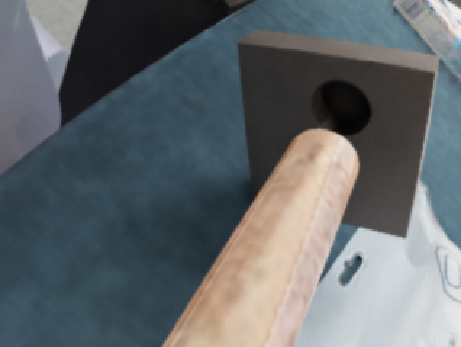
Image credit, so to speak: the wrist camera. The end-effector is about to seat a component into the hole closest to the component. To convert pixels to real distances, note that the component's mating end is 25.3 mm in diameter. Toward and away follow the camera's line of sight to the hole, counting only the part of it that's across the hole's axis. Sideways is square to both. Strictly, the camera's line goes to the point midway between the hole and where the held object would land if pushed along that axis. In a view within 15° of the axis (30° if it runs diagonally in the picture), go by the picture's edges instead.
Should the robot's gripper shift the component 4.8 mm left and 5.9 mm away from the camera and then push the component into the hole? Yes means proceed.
No. Tilt the component's rear end 2 degrees left and 5 degrees away from the camera, pivoting on its leading end. Then make that move, and slide it straight in.
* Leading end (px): [324, 158]
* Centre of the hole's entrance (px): [340, 108]
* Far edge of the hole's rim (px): [327, 130]
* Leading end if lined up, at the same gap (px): [306, 161]
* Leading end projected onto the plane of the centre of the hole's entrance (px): [356, 104]
